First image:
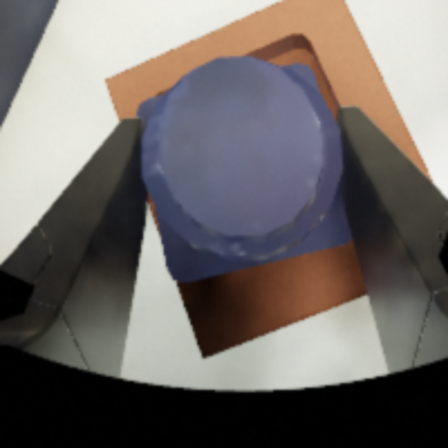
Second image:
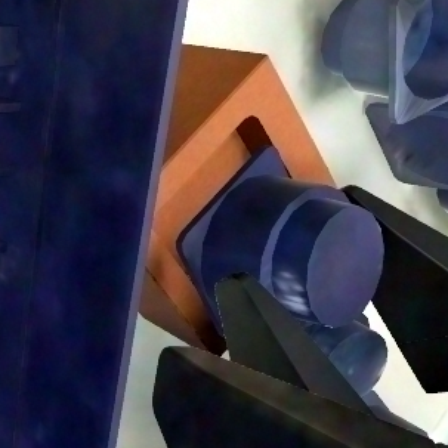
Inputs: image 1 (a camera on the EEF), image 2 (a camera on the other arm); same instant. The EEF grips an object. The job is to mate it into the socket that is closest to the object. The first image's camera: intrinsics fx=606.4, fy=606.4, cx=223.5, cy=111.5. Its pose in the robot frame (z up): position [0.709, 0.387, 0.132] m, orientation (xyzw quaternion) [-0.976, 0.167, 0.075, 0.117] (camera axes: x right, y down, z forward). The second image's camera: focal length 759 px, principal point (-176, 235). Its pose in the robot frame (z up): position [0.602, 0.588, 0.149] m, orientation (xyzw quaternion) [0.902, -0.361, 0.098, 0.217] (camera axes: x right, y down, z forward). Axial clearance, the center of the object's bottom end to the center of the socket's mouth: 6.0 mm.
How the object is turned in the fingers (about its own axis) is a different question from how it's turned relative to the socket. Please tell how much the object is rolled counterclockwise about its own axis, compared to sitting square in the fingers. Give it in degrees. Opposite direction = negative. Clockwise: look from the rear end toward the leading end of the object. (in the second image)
11
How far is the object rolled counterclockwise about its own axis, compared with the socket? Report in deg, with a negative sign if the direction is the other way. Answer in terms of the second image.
-8
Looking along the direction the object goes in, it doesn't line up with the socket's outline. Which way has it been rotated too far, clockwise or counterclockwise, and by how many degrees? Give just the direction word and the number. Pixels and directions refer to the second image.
clockwise 8
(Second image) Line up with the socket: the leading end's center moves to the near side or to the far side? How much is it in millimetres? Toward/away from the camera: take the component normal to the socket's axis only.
3.2 mm to the near side
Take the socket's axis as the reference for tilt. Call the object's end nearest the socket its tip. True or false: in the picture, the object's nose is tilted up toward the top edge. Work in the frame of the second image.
False
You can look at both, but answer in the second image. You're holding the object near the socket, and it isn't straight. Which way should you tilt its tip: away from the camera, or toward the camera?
away
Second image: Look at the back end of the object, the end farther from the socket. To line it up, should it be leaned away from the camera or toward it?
Toward it
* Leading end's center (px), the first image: (243, 169)
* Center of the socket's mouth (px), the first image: (256, 143)
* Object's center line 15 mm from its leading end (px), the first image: (241, 157)
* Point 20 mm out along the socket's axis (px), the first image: (243, 128)
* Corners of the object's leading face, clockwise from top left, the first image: (135, 104), (309, 62), (361, 240), (171, 286)
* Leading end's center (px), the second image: (244, 243)
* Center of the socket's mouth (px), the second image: (231, 213)
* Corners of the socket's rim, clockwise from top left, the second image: (253, 109), (308, 205), (211, 308), (147, 222)
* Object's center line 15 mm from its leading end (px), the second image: (294, 255)
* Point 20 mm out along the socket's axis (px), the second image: (290, 235)
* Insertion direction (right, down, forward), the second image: [-0.33, -0.32, 0.89]
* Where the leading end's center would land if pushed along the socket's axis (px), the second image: (228, 236)
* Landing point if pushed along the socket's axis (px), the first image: (247, 172)
